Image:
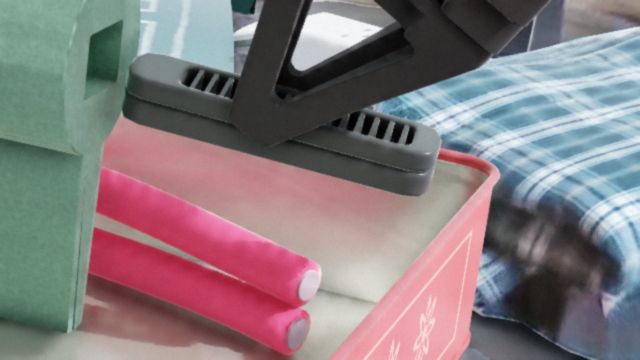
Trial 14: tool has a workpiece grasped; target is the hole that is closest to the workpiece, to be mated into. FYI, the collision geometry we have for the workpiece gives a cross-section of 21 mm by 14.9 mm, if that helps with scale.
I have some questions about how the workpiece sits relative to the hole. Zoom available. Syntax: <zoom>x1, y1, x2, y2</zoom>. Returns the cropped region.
<zoom>0, 0, 350, 350</zoom>
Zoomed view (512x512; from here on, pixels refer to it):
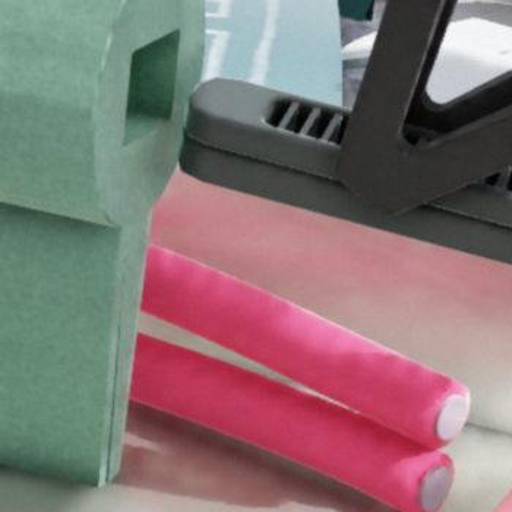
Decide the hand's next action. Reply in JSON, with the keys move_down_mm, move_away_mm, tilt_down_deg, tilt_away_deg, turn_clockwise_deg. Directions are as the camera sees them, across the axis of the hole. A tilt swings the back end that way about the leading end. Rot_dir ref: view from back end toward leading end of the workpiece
{"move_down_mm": -5.3, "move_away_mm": -5.9, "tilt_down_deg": -3, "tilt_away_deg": -9, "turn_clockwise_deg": 8}
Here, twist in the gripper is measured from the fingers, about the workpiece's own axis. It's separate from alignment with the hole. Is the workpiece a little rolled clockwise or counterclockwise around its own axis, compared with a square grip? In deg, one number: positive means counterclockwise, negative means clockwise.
4
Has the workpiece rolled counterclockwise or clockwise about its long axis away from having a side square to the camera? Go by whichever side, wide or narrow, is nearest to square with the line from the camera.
counterclockwise
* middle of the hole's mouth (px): (152, 86)
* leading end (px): (187, 121)
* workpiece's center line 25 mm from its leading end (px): (306, 153)
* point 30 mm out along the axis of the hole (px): (292, 116)
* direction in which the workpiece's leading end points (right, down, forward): [-0.96, -0.26, 0.08]
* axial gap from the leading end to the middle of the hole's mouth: 7 mm
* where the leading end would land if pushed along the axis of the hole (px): (156, 114)
